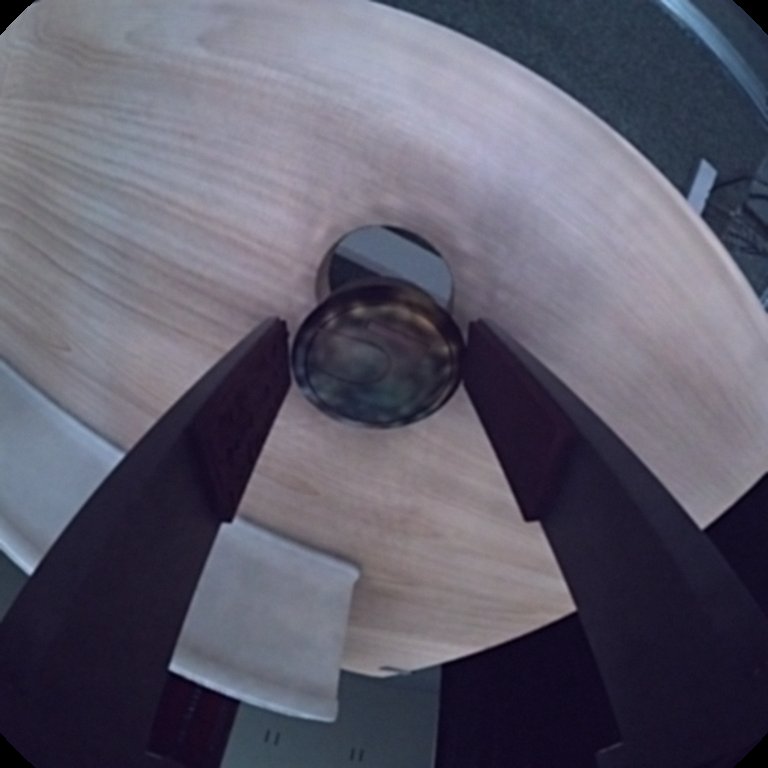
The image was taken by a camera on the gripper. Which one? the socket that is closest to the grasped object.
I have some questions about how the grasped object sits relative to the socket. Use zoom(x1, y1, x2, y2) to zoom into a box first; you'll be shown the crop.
zoom(210, 100, 580, 470)
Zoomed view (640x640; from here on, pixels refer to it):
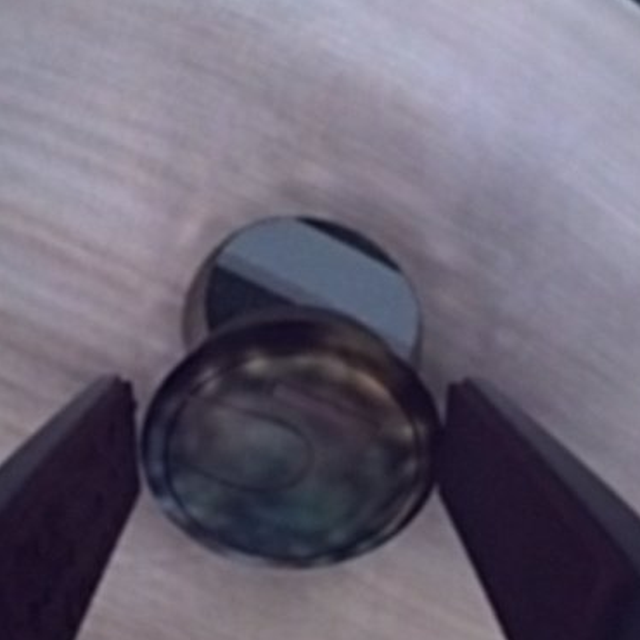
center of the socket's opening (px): (299, 338)
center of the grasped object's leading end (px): (293, 414)
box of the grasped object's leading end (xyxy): [174, 303, 411, 505]
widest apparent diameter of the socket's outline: 242 px
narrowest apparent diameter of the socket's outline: 224 px
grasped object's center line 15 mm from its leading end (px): (294, 465)
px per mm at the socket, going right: 5.5
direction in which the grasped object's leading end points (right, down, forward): [-0.02, -0.63, 0.77]
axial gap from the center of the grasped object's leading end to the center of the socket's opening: 9 mm
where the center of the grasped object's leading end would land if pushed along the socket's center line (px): (300, 393)
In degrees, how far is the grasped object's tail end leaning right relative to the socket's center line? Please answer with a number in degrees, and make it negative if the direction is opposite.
11
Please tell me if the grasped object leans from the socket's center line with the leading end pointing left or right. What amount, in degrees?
left, 11°
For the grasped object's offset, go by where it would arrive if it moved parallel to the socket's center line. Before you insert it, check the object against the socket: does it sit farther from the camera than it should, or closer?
Farther
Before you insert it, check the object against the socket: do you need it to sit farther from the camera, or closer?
Closer
